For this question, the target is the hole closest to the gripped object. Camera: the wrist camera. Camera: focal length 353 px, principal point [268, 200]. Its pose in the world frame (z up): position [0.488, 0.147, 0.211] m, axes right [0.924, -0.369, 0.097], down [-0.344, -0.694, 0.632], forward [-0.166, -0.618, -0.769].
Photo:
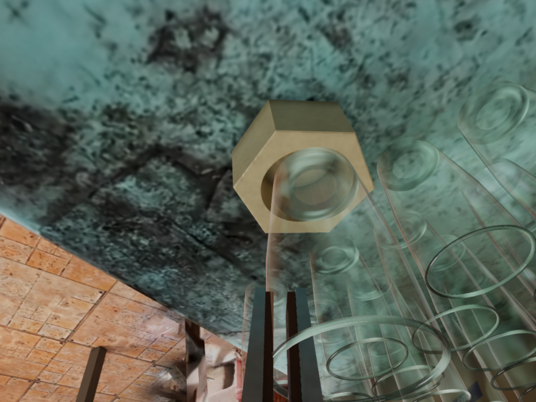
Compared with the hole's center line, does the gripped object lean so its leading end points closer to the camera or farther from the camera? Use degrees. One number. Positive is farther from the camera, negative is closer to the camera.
1
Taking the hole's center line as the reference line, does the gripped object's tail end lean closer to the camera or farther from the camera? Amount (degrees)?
1° closer
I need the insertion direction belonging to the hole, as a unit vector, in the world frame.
[0.00, 0.00, -1.00]
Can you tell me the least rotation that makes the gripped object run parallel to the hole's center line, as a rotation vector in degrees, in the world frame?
[1, 3, 0]
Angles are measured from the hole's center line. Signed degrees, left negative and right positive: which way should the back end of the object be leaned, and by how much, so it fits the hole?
+3°
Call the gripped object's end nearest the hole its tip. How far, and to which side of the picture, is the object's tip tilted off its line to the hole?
3° to the right
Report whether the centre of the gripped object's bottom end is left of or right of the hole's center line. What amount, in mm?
5.6 mm right
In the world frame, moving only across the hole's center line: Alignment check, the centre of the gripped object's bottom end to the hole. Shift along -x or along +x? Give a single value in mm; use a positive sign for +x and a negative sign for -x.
-7.0
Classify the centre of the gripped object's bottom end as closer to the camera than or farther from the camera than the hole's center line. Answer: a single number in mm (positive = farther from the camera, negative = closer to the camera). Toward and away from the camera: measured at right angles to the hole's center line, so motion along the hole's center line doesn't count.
-20.8
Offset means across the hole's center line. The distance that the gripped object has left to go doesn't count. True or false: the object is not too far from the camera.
True
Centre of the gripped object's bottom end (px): [313, 181]
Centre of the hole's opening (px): [305, 188]
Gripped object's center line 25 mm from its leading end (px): [320, 210]
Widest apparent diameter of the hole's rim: 92 px
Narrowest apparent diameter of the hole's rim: 71 px
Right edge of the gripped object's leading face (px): [353, 170]
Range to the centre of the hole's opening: 23.1 cm
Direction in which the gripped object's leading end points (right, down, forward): [-0.04, -0.63, 0.77]
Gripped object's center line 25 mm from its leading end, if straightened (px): [323, 210]
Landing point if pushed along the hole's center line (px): [306, 160]
